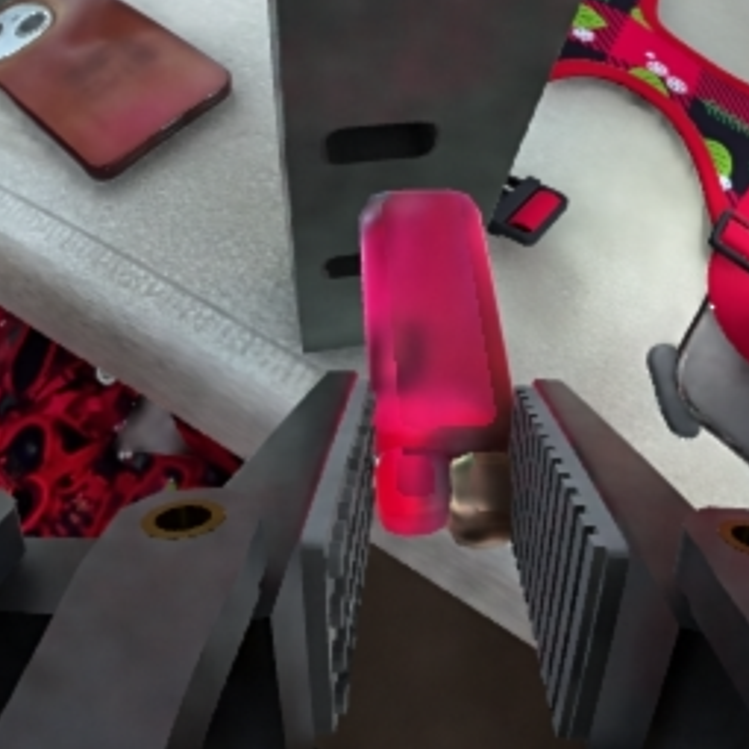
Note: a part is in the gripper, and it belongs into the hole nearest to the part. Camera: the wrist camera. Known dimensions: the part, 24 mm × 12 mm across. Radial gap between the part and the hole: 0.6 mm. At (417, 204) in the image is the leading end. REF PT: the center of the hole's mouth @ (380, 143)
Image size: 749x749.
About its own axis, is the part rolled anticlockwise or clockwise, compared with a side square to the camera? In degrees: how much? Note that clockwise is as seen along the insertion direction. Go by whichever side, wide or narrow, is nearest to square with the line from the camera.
clockwise, 8 degrees
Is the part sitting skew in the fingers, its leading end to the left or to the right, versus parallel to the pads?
left
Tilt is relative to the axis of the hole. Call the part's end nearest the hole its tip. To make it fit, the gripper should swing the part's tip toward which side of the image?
Left
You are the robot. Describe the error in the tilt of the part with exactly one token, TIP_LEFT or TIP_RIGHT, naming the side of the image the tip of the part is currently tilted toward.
TIP_RIGHT
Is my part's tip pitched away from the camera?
Yes.
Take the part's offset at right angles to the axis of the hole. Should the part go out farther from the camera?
Yes
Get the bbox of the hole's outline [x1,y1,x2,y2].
[324, 121, 437, 164]
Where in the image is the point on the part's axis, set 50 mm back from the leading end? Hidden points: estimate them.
(441, 405)
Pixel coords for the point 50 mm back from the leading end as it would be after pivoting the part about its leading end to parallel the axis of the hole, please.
(468, 427)
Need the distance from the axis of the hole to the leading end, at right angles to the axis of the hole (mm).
5 mm
